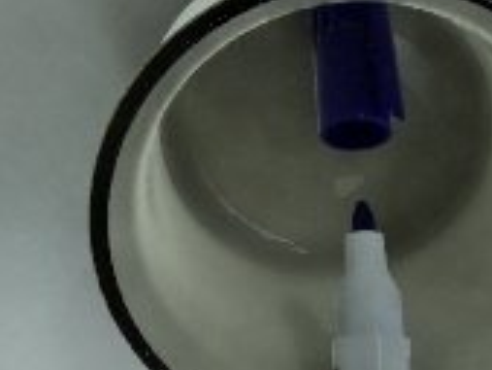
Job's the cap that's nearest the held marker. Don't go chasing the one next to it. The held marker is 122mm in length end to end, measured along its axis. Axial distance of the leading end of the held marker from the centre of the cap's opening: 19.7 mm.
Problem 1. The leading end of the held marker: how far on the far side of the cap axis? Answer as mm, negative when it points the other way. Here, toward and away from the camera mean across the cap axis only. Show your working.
Leading end at [361, 200], cap at [355, 134]
Gap along the axis ≈ 19.7 mm
Pushed straight in, it lands at [354, 116]
Its miss has a component of 18.1 px towards the camera
Scale that way ≈ 2.33 px/mm
Offset = 18.1 / 2.33 = 7.8 mm
Final answer: -7.8

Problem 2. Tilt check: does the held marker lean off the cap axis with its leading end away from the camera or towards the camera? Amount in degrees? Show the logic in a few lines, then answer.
If it were straight, the held marker would be seen about 65° from end-on
It's seen about 71° from end-on
Its rear end leans 71 - 65 = 6° away from the camera, so its leading end points towards the camera
Final answer: towards, 6°
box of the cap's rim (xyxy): [324, 119, 386, 149]
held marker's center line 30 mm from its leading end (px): [370, 348]
